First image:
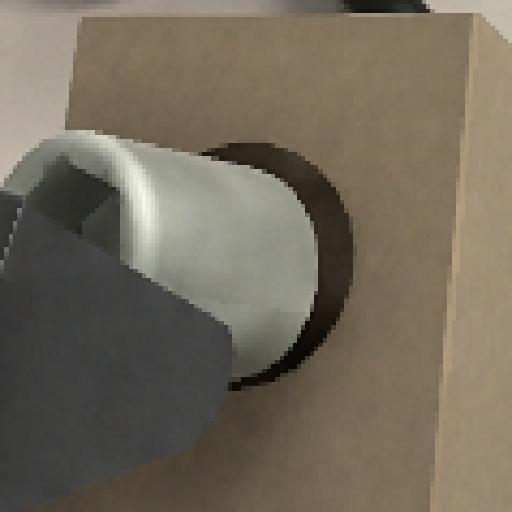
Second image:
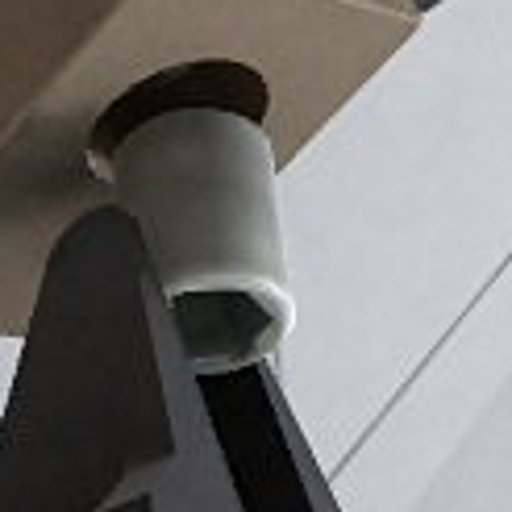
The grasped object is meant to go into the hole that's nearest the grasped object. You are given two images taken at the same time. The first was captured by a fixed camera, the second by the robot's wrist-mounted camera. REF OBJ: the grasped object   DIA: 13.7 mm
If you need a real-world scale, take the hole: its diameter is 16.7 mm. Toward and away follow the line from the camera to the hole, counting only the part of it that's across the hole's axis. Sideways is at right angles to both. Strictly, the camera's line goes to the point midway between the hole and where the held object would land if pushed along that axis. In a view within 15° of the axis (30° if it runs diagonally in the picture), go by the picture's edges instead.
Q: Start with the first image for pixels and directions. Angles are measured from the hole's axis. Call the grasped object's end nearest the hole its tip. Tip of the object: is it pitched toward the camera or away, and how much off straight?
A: Toward, 11°
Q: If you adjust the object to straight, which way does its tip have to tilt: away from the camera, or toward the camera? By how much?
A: Away from the camera, 11 degrees
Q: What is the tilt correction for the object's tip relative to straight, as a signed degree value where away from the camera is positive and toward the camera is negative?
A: +11°
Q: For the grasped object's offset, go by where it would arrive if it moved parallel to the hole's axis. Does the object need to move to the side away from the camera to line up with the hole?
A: Yes
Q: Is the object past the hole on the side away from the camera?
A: No
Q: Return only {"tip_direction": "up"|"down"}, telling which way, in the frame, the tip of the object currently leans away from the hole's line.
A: {"tip_direction": "up"}
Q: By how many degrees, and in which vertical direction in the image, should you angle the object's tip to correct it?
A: 11° down
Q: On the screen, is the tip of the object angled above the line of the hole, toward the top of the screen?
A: Yes
